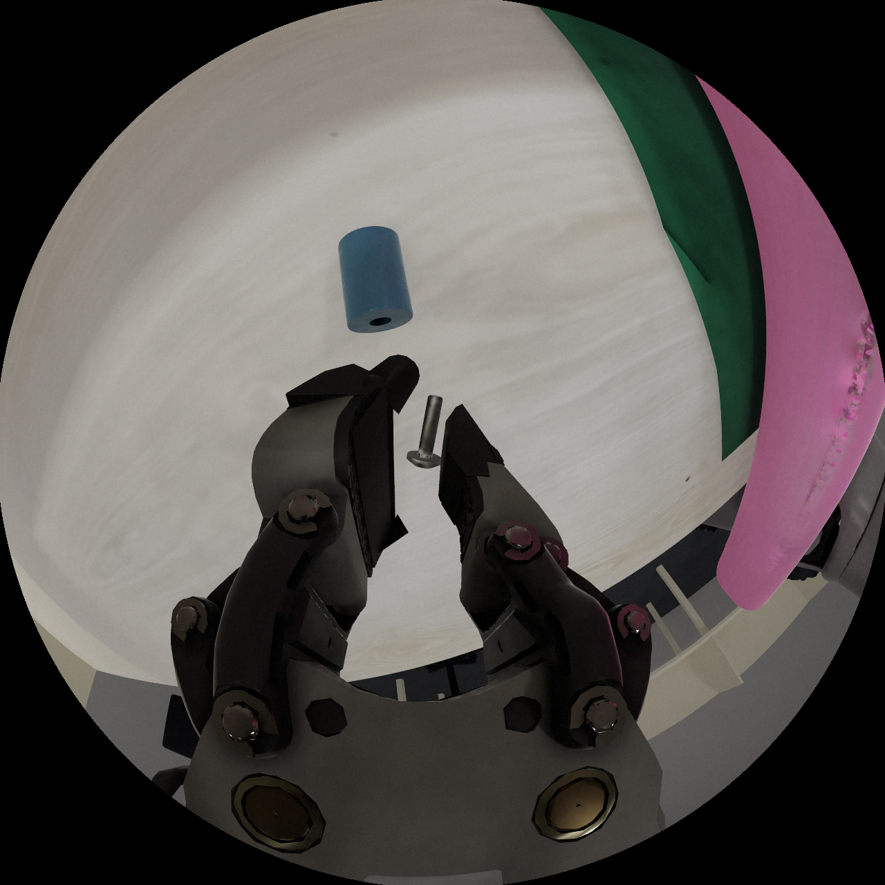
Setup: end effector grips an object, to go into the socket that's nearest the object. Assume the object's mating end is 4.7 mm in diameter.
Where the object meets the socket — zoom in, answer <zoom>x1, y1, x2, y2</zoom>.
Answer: <zoom>310, 300, 540, 530</zoom>
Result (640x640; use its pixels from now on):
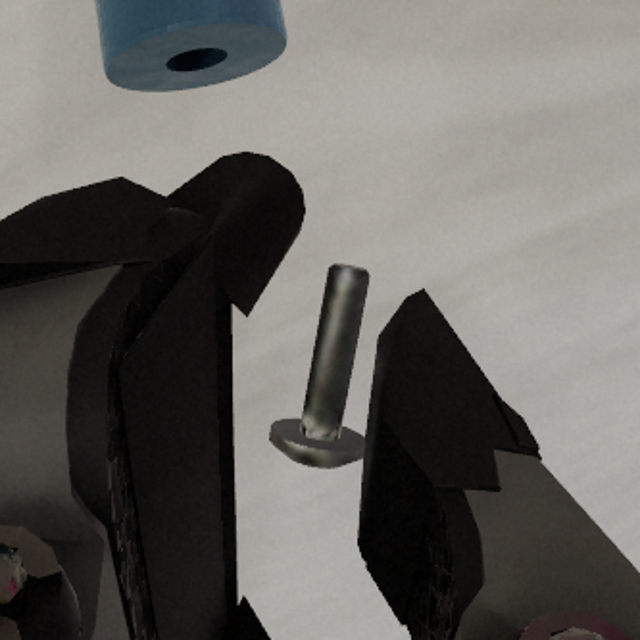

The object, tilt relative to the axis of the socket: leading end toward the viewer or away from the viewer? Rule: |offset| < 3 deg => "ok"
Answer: toward

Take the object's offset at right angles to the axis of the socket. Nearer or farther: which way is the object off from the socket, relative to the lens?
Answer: Farther

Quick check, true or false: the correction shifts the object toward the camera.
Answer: True

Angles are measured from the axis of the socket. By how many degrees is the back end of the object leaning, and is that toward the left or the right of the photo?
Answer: 21°, toward the left.

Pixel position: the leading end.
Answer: x=350, y=266

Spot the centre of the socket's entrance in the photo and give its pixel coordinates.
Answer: x=196, y=60

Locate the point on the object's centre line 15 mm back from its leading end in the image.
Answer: x=326, y=394

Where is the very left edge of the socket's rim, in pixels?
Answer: x=166, y=66

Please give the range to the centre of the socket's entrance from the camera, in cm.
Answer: 9.1 cm

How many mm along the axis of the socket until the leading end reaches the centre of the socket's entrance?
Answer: 24 mm

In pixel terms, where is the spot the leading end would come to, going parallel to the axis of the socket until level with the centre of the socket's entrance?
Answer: x=311, y=67

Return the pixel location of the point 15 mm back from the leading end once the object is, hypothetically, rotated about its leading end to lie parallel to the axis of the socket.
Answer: x=375, y=397

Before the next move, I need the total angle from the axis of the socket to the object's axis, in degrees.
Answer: 24
